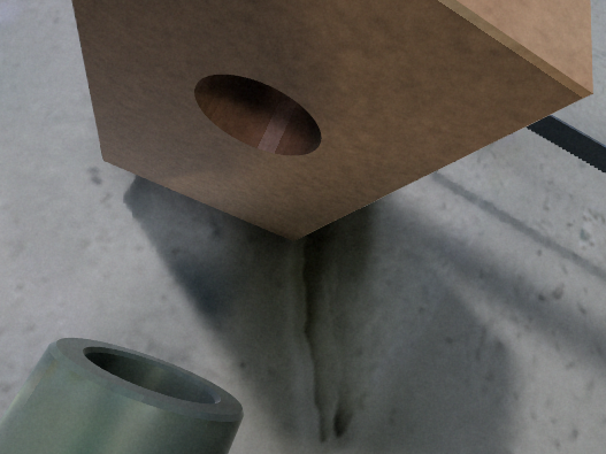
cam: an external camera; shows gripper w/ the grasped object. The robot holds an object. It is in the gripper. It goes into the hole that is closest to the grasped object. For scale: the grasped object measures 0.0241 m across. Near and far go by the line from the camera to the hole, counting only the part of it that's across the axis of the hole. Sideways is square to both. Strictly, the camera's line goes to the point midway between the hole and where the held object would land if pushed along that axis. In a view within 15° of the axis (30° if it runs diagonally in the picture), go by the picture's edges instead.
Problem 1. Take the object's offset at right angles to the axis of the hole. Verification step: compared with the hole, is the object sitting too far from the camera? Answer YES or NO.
NO
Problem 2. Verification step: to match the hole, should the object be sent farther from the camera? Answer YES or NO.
YES
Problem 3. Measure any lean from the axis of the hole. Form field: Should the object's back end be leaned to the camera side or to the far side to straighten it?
The back end should be leaned 5° to the camera side.
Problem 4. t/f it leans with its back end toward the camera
false
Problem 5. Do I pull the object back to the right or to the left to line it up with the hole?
left
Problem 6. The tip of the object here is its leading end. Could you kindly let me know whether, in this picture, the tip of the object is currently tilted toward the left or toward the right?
The tip is tilted toward the right.
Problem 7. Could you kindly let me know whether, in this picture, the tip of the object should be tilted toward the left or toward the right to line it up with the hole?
The tip should be tilted toward the left.
